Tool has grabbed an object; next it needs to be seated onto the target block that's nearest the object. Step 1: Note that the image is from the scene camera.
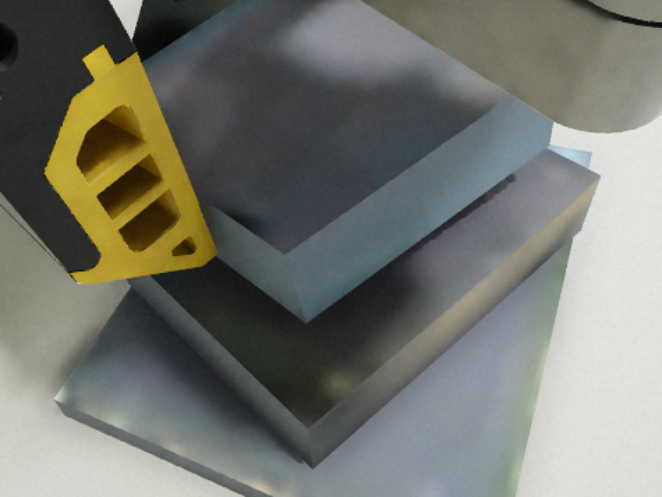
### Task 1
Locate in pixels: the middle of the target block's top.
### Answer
(349, 206)
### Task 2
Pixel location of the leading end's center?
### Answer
(312, 161)
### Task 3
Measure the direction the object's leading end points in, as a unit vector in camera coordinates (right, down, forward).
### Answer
[0.23, 0.62, 0.75]
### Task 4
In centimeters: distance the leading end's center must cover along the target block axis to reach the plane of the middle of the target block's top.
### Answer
0.81 cm
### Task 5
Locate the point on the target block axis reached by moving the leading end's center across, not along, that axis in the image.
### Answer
(349, 182)
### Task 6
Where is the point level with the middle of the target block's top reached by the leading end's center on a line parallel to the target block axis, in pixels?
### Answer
(313, 185)
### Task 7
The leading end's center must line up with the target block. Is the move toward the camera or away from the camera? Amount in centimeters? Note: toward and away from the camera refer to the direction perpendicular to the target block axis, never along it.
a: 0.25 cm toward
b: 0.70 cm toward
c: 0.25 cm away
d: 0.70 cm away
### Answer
b
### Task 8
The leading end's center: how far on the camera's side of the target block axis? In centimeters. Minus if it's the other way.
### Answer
-0.70
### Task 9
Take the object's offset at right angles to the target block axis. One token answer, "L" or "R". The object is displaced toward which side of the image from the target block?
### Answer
L
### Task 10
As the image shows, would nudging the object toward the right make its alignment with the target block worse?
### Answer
No
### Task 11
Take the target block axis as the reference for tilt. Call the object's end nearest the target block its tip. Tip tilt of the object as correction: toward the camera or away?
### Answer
As correction, the tip should be tilted 3° toward the camera.
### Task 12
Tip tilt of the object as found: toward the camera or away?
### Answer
As found, the tip is tilted 3° away from the camera.
